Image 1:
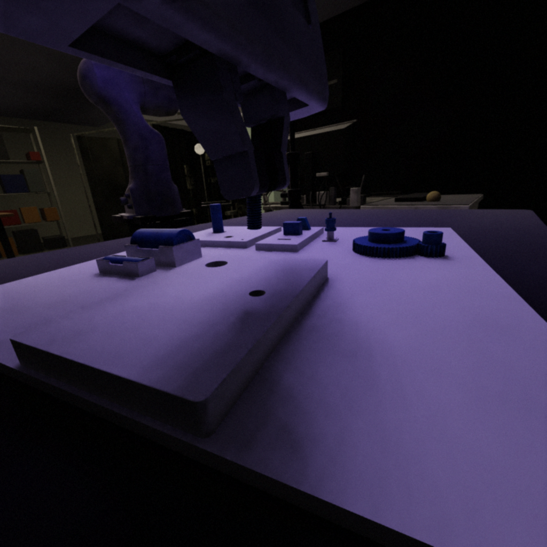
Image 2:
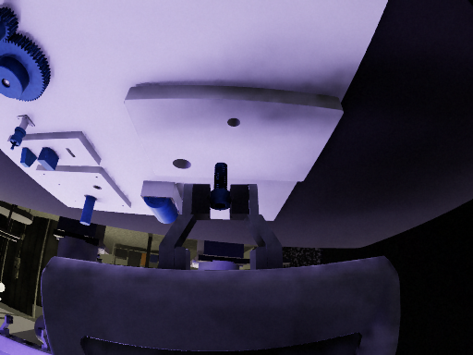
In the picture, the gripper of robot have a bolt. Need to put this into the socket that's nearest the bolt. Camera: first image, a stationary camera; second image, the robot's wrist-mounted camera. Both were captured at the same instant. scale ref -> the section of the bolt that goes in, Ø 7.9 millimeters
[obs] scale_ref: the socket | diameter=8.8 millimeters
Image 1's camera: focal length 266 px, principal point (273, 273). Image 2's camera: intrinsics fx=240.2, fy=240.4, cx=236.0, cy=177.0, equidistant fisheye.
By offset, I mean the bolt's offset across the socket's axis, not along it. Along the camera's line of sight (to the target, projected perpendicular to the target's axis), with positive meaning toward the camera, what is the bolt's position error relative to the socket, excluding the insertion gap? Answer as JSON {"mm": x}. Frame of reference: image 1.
{"mm": -7}
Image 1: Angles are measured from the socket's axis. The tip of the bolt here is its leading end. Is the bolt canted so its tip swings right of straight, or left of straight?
Left
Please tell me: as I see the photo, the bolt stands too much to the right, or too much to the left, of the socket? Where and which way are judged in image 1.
Too much to the right
